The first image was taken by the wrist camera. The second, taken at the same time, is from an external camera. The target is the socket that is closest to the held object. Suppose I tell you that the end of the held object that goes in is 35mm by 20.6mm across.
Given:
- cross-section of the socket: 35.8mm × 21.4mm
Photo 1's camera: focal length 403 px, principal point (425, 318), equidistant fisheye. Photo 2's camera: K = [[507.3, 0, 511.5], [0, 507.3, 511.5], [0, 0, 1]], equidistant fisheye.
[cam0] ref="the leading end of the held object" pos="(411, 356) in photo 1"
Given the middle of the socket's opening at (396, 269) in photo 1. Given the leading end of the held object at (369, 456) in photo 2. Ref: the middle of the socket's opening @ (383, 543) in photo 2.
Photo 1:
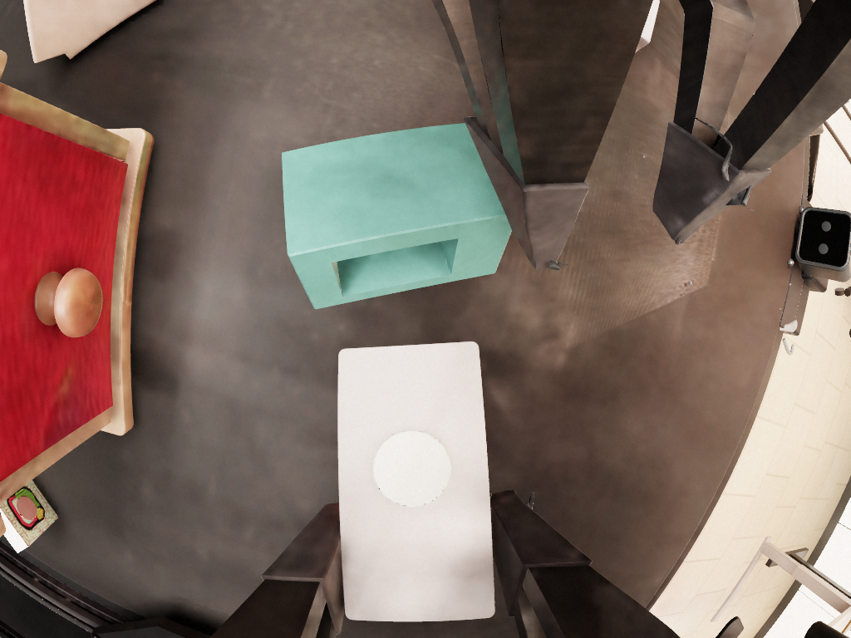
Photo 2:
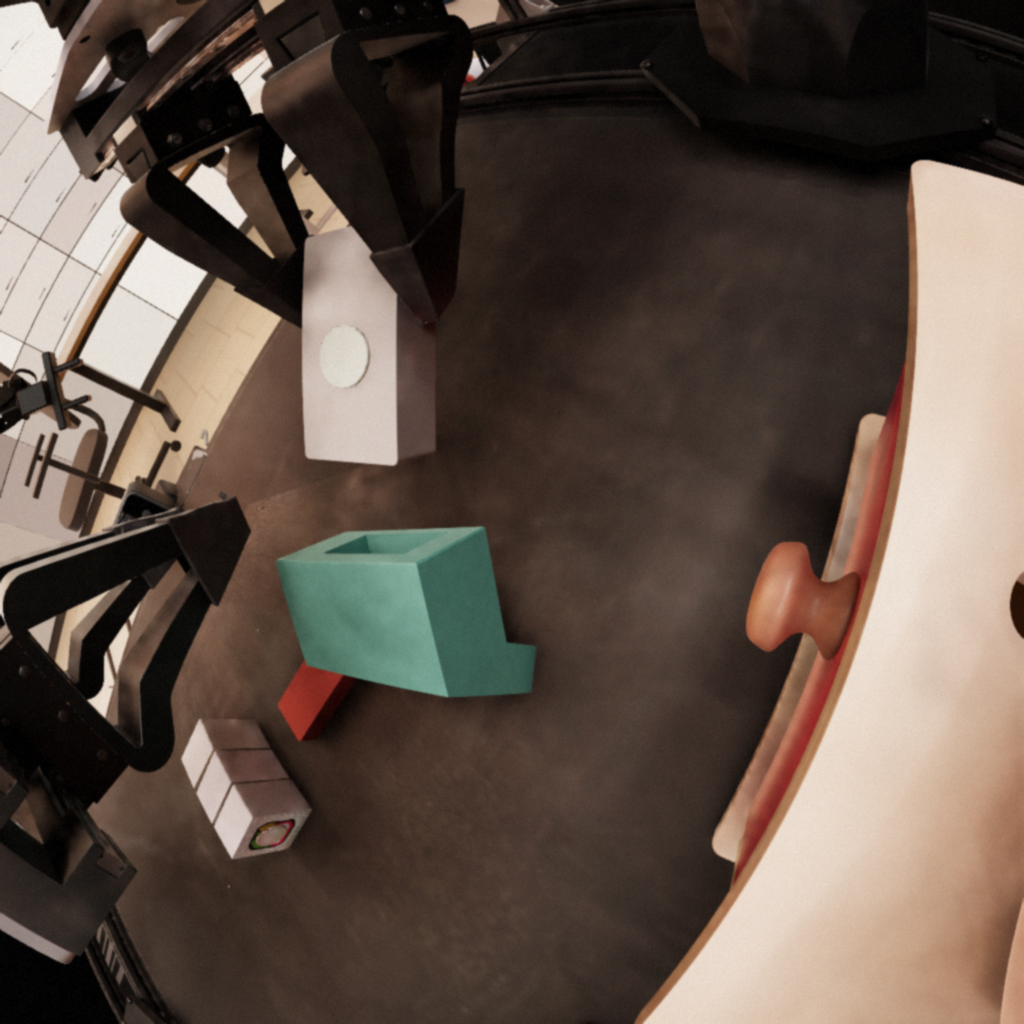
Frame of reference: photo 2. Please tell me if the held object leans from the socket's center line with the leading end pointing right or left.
left

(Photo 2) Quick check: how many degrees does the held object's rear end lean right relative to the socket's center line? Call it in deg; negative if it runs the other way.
9

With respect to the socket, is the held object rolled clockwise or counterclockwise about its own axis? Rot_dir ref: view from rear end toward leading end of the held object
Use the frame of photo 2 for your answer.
counterclockwise

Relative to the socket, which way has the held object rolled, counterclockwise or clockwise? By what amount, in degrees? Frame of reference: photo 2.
counterclockwise, 6°

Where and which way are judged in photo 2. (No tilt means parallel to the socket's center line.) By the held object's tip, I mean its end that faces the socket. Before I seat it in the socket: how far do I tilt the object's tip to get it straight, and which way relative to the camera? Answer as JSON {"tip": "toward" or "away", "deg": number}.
{"tip": "toward", "deg": 7}

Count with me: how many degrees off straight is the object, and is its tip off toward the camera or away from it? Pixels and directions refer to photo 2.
7 degrees, away from the camera.

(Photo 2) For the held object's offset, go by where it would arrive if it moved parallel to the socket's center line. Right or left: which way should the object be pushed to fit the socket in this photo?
It should be pushed to the left.

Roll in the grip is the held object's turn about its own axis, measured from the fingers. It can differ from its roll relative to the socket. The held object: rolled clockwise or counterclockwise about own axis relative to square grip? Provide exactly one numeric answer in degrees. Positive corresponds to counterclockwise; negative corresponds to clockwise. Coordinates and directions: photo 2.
4

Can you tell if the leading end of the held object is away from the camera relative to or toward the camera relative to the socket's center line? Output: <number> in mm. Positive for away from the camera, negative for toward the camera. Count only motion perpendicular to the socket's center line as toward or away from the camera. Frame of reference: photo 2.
-1.2

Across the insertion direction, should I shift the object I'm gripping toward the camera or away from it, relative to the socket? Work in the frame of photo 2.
I should shift it away from the camera.
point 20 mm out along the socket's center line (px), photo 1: (411, 330)
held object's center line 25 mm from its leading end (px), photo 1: (414, 449)
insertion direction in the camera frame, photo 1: [-0.24, -0.90, 0.36]
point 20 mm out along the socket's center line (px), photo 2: (369, 480)
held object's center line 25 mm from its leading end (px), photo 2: (367, 373)
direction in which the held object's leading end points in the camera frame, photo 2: [-0.02, 0.96, 0.27]
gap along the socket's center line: 27.2 mm
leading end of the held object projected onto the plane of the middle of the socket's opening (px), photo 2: (387, 542)
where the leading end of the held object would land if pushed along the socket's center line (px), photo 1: (390, 270)

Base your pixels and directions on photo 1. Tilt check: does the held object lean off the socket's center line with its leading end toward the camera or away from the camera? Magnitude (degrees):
0°
